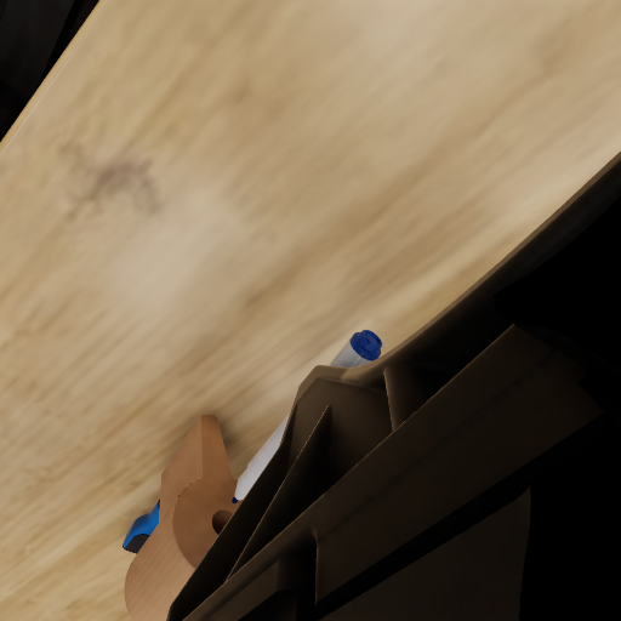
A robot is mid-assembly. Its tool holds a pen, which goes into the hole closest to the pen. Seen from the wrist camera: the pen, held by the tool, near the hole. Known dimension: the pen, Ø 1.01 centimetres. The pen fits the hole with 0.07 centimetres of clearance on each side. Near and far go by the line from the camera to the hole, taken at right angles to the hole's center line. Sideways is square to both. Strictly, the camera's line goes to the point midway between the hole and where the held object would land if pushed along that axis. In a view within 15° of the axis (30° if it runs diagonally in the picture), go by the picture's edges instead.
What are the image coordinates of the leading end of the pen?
(233, 501)
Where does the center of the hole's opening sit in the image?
(225, 523)
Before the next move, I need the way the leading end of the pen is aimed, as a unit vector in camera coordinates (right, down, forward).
[-0.51, 0.72, 0.47]
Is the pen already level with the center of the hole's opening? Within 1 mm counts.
No
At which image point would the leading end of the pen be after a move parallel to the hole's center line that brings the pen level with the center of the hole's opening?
(223, 514)
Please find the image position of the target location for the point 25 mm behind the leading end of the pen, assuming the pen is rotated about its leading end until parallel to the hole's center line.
(263, 465)
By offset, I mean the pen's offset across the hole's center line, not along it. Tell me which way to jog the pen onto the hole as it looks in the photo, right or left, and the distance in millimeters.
Right, 3 millimeters
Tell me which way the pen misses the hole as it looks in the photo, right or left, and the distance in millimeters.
Left, 3 millimeters
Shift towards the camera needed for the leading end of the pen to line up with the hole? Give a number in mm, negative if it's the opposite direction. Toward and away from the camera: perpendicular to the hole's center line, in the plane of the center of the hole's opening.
3
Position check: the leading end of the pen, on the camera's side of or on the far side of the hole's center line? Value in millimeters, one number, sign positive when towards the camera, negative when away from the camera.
-3
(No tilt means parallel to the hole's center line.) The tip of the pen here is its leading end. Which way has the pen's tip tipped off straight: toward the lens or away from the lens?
Away from the lens, by 4°.
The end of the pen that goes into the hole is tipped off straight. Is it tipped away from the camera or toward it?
away
